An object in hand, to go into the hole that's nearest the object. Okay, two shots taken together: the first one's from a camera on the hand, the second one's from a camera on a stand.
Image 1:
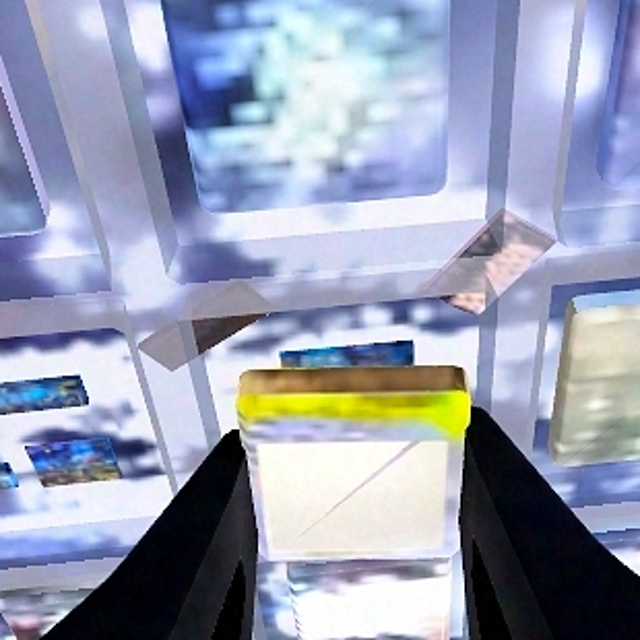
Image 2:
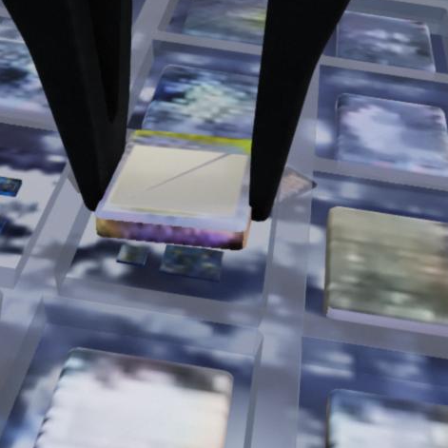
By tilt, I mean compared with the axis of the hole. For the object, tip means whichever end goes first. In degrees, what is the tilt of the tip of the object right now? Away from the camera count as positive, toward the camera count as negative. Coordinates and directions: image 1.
+2°

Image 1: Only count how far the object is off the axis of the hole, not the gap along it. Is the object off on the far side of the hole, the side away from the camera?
No

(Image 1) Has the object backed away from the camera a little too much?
No

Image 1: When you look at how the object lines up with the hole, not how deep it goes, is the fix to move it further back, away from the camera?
Yes

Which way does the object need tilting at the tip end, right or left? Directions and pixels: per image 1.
Left

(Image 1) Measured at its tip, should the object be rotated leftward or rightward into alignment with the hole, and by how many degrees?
Leftward, 5°

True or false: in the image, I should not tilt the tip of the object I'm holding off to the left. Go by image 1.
False
